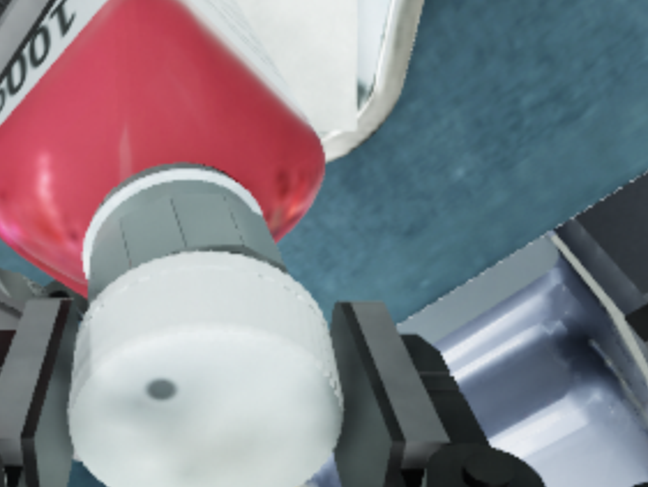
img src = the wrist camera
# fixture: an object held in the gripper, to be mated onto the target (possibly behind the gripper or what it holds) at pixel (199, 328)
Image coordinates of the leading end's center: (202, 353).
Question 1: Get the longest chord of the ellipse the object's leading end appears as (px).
252 px

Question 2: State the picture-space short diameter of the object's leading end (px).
188 px

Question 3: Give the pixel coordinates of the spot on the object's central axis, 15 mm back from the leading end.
(205, 421)

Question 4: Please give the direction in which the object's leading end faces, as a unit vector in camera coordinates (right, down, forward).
[0.00, -0.68, 0.73]

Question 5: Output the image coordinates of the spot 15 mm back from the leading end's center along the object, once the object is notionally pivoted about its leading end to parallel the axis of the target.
(222, 424)

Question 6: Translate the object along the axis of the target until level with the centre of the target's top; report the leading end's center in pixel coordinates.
(194, 328)

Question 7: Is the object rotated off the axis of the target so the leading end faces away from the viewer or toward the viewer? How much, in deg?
Away, 6.0°

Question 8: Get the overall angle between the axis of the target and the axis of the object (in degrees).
10.8°
